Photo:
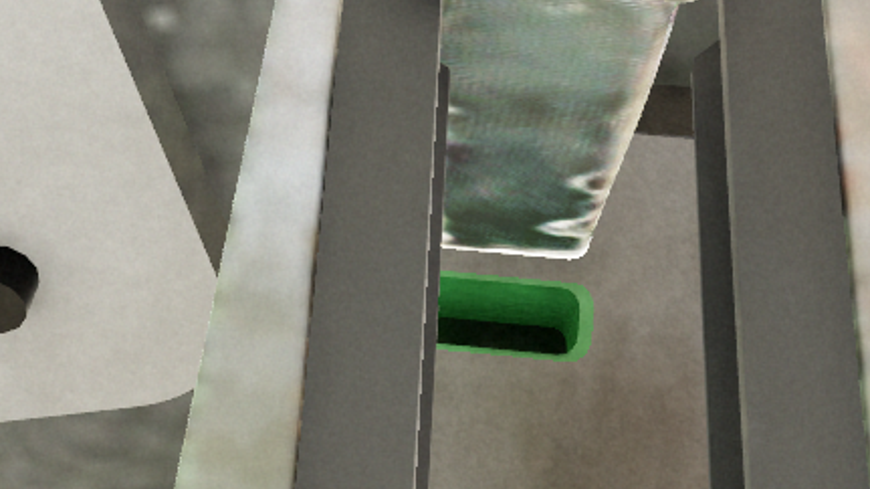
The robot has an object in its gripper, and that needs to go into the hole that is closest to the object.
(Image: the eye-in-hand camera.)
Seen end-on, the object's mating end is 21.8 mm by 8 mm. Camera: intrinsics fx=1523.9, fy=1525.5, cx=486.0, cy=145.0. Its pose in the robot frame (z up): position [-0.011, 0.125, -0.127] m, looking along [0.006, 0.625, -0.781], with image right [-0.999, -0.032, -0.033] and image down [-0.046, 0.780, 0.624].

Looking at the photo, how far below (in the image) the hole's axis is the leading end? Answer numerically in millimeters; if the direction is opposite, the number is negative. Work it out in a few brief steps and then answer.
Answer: Leading end at (508, 228), hole at (498, 315)
Gap along the axis ≈ 25.1 mm
Pushed straight in, it lands at (505, 269)
Its miss has a component of 46.1 px up in the image
Scale that way ≈ 6.63 px/mm
Offset = 46.1 / 6.63 = 7.0 mm
Answer: -7.0

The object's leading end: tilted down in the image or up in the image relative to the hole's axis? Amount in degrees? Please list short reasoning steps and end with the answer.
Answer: Leading end at (508, 228)
50 mm back along its center line: (524, 111)
If it were straight, that would be at (519, 110)
The difference has a component of 0.5 px down in the image
At about 9.31 px/mm, that's 0.5 / 9.31 = 0.1 mm
Its back end leans asin(0.1 / 50) = 0° that way
Answer: 0 degrees

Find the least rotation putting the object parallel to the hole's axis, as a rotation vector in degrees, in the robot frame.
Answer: [0, 0, 0]

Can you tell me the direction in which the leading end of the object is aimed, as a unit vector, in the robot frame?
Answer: [0.01, 0.83, -0.56]

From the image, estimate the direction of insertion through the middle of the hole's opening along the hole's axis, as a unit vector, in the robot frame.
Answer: [0.00, 0.83, -0.56]

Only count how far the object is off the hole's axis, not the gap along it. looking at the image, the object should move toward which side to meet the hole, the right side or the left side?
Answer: the left side

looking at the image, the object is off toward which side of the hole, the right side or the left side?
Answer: the right side

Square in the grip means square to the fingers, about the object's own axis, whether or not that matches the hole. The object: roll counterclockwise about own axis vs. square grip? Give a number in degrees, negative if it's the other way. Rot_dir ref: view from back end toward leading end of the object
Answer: -3

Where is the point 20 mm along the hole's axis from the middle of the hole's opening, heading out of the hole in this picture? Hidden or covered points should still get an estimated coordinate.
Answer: (501, 287)

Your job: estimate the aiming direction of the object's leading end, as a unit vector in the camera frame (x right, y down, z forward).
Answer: [-0.02, 0.29, 0.96]

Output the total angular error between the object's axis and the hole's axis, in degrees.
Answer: 1 degree
